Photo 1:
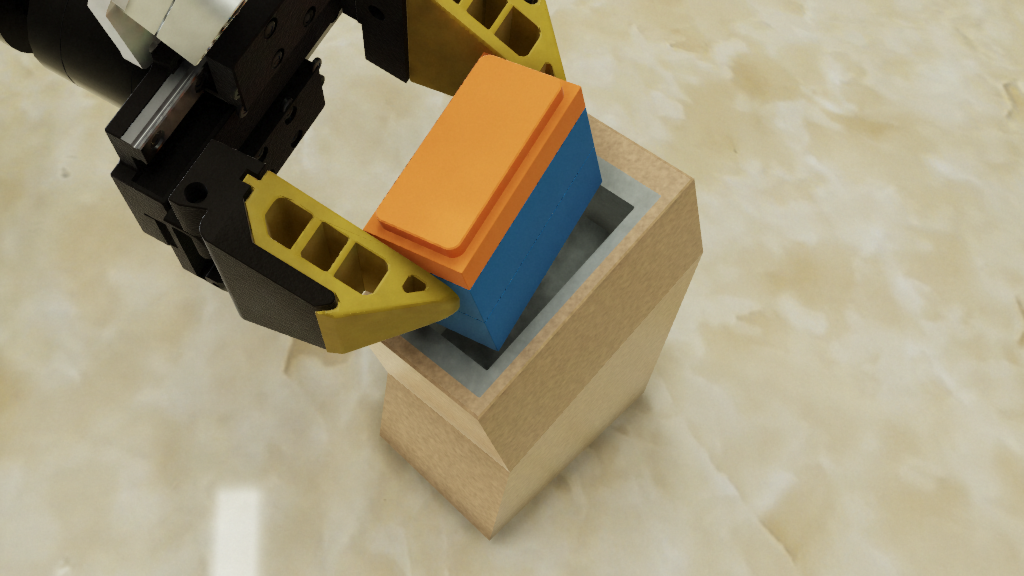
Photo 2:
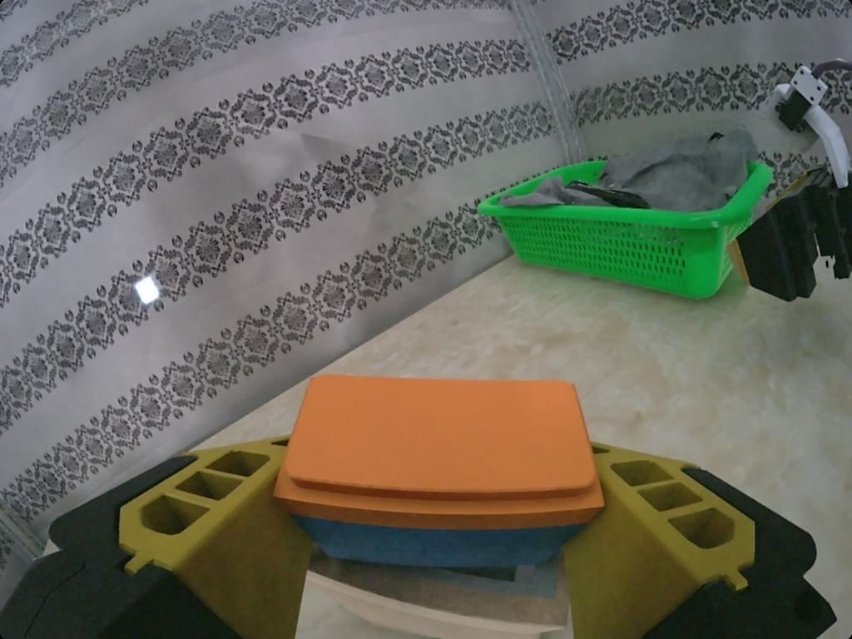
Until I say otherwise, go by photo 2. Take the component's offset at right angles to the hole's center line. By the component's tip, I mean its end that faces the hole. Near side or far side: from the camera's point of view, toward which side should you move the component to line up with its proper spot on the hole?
Far side
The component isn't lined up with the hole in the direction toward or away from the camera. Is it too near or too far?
Too near
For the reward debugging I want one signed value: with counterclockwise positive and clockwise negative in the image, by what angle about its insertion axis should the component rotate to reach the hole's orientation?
-12°
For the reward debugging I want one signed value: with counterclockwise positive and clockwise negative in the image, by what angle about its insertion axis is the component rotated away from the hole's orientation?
12°
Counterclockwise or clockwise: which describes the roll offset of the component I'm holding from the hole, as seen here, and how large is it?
Counterclockwise, 12°.
